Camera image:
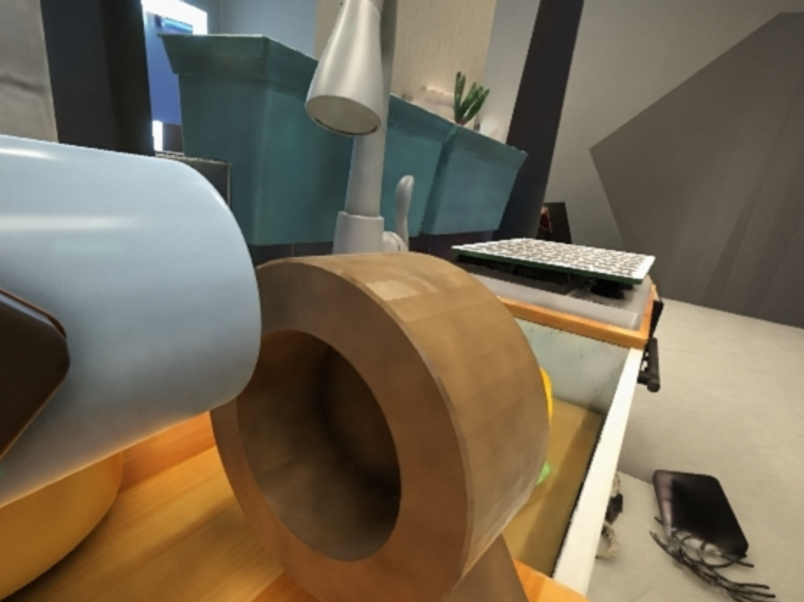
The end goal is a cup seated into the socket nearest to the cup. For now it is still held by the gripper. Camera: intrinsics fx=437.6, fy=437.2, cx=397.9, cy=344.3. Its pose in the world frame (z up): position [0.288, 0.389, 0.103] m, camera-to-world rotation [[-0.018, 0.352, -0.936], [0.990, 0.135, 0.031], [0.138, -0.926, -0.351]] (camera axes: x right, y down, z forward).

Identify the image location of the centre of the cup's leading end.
(192, 288)
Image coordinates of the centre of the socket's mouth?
(305, 447)
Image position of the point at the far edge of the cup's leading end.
(150, 315)
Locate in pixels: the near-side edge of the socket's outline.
(393, 441)
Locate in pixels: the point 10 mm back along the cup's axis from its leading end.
(125, 298)
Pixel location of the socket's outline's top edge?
(271, 332)
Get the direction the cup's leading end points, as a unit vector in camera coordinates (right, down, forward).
[0.61, -0.24, 0.75]
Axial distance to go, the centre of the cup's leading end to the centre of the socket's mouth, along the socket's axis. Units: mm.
11.4 mm
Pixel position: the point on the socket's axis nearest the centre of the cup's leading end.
(251, 474)
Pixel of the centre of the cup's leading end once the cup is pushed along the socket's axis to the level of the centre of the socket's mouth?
(254, 282)
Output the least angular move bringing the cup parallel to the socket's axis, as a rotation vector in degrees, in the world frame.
[-2, -2, 0]
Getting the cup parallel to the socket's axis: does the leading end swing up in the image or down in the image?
Down
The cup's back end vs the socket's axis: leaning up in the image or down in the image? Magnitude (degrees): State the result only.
2° down
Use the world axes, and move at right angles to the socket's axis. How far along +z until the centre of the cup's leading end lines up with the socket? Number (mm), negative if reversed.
-26.6
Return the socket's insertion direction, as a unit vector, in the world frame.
[-0.80, 0.60, 0.00]
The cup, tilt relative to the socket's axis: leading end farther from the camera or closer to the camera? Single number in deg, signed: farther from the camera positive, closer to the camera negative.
-1
